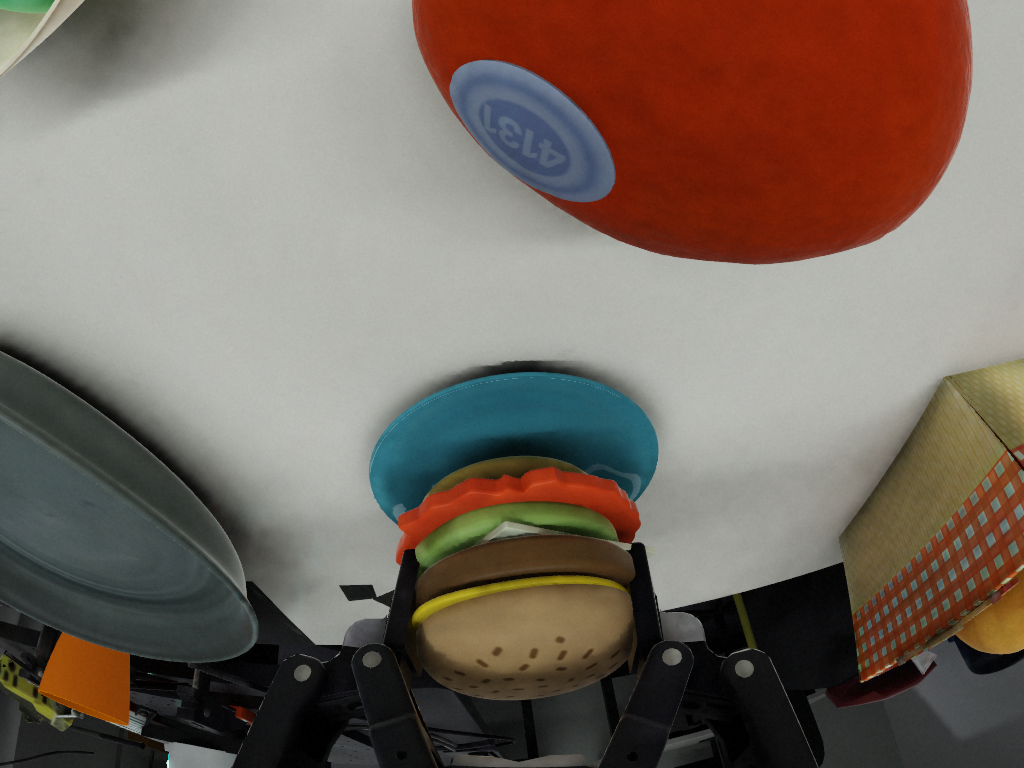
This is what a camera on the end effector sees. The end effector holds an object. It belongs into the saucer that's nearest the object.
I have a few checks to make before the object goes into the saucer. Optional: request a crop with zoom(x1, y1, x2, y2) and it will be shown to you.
zoom(280, 300, 720, 740)
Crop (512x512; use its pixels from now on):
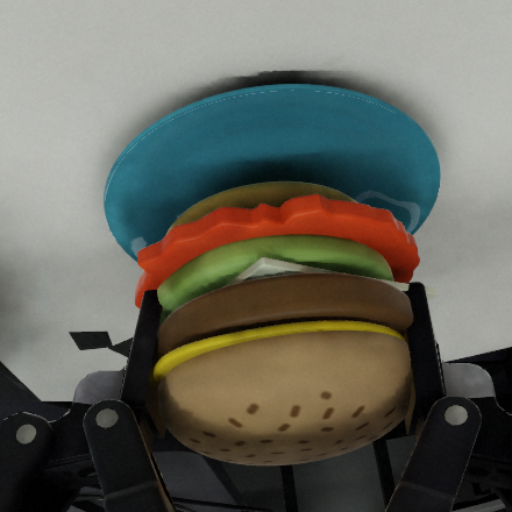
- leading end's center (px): (267, 238)
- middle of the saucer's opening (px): (278, 212)
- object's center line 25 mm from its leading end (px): (277, 313)
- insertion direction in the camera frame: [-0.11, -0.68, 0.73]
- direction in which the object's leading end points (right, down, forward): [-0.10, -0.69, 0.72]
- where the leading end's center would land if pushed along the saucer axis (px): (266, 229)
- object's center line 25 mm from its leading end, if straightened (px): (277, 312)

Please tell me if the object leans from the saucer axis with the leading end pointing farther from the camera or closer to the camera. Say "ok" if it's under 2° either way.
ok

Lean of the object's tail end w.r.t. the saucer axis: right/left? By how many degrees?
0.2° left

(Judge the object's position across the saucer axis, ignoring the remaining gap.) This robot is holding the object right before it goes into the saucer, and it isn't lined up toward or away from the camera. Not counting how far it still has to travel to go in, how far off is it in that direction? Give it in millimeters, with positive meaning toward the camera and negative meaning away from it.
-8 mm

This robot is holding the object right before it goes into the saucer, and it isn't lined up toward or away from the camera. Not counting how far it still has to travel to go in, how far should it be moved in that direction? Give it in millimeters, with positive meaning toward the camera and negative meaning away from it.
+8 mm
